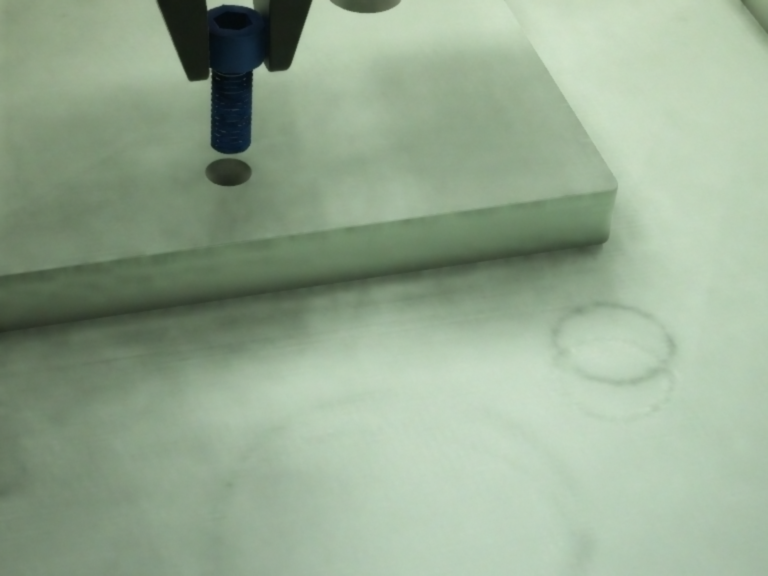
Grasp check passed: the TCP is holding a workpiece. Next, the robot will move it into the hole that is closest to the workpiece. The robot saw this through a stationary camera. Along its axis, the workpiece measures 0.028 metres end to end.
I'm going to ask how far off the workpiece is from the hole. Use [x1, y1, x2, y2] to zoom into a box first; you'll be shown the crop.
[110, 30, 320, 240]
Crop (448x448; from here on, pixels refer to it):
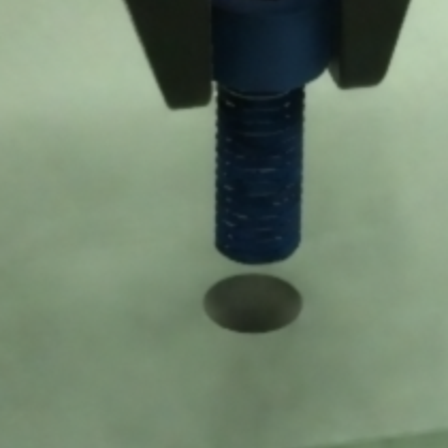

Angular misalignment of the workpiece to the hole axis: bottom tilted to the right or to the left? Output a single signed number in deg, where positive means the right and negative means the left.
-0.8

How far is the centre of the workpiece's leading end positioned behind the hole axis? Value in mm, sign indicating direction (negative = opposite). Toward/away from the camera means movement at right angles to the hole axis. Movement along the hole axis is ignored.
3.4

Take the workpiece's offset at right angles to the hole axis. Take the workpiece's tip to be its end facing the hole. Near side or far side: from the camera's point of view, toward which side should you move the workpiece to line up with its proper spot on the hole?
Near side

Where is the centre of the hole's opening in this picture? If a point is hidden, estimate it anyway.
(252, 302)

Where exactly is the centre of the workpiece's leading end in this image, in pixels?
(257, 244)

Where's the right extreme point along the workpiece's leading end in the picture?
(301, 245)

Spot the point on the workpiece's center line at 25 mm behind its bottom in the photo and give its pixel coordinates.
(262, 7)

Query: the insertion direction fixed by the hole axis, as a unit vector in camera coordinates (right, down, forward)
[-0.06, 0.76, 0.65]

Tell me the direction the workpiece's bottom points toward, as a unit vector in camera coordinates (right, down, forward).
[-0.07, 0.78, 0.62]

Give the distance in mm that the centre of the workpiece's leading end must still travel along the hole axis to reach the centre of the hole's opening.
4.1 mm

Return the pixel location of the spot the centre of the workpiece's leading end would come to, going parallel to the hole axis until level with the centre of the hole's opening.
(257, 280)

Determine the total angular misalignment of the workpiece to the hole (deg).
2.3°
